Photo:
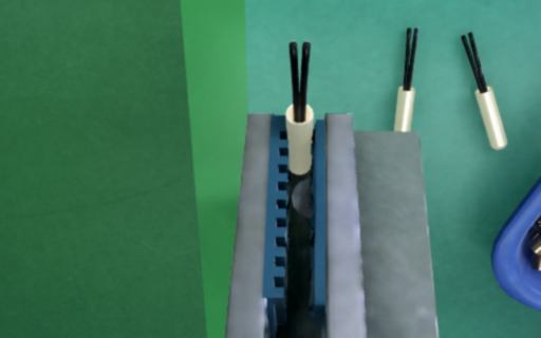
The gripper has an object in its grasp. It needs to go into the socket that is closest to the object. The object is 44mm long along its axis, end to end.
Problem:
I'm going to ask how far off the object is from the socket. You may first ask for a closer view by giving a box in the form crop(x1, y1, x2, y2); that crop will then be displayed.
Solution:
crop(230, 80, 380, 230)
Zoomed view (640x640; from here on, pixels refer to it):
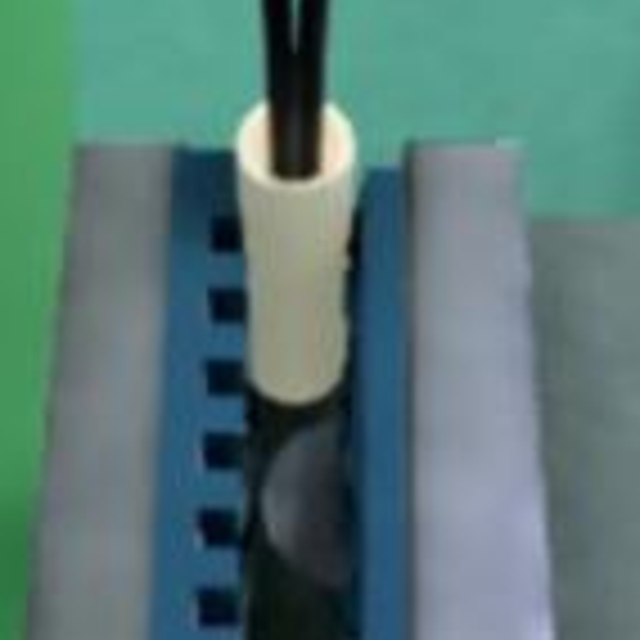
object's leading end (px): (294, 370)
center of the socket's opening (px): (353, 502)
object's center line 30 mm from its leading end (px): (295, 52)
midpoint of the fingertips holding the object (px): (295, 267)
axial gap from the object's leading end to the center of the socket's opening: 12.7 mm
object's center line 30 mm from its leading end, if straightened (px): (301, 58)

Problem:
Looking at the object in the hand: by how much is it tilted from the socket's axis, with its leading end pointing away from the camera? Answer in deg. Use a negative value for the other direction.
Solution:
-1

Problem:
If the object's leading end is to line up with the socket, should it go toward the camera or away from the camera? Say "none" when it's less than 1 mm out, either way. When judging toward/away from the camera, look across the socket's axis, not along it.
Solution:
toward
